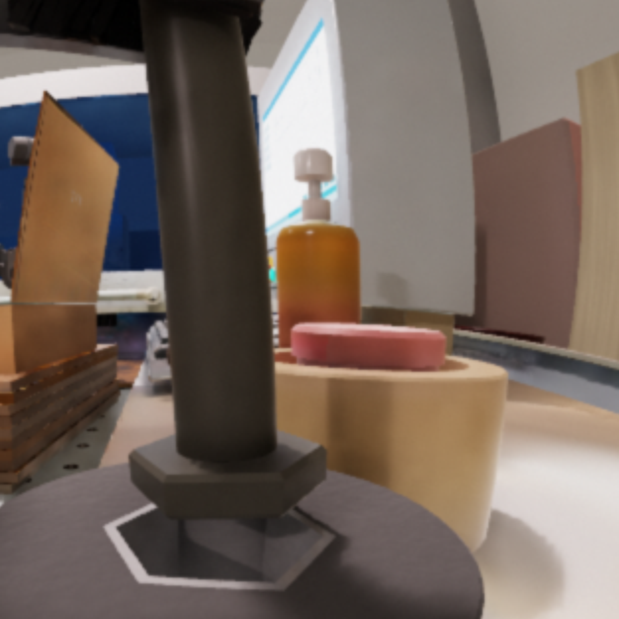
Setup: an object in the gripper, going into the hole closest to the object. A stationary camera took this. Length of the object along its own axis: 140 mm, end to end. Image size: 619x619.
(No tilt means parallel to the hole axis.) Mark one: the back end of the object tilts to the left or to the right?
left

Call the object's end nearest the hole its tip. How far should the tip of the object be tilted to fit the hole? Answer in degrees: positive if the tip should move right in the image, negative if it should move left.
-3°

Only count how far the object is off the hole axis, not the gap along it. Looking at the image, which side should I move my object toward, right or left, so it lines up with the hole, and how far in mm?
Left, 1 mm

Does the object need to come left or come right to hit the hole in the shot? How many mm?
Left, 1 mm

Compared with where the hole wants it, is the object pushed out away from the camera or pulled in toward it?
Pushed out

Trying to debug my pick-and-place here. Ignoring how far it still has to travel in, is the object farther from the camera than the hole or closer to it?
Farther

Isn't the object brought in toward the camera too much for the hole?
No
